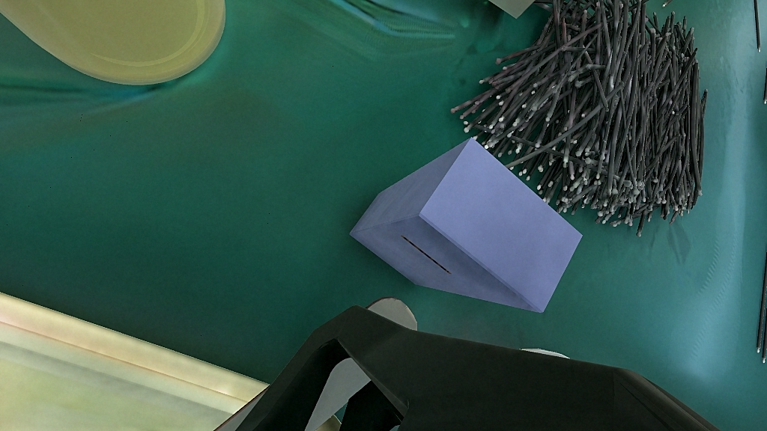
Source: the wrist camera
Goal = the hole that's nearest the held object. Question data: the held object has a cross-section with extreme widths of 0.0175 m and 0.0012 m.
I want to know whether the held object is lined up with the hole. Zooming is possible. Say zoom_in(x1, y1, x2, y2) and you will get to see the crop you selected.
zoom_in(280, 181, 530, 431)
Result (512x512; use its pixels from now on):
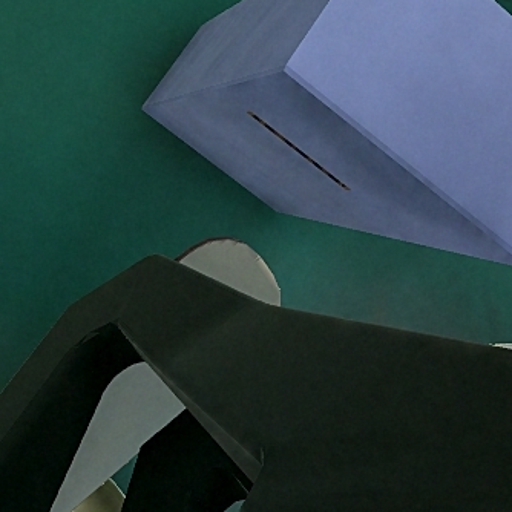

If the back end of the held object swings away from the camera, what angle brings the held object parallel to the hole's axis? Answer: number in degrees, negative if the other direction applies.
1
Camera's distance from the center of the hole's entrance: 10.6 cm
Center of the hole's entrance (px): x=299, y=151

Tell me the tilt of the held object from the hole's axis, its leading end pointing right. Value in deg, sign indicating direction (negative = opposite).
17

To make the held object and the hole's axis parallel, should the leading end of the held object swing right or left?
Left
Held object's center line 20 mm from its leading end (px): x=145, y=365
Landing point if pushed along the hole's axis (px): x=331, y=159

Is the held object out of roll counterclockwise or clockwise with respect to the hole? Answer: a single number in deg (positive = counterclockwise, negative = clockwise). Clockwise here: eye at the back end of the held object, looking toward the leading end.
-9

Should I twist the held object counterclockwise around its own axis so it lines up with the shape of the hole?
Yes
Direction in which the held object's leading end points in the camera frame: [0.78, -0.59, 0.21]
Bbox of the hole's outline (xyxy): [251, 115, 347, 186]

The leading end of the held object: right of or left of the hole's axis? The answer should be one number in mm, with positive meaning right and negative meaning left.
4

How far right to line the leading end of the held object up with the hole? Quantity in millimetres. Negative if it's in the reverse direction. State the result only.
-4
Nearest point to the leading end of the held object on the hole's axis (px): x=236, y=248
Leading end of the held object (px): x=265, y=264

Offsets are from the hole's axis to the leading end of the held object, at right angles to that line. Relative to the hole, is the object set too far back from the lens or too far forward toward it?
Too far forward toward the lens, 7 mm.
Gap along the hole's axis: 17 mm
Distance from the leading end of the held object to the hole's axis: 8 mm
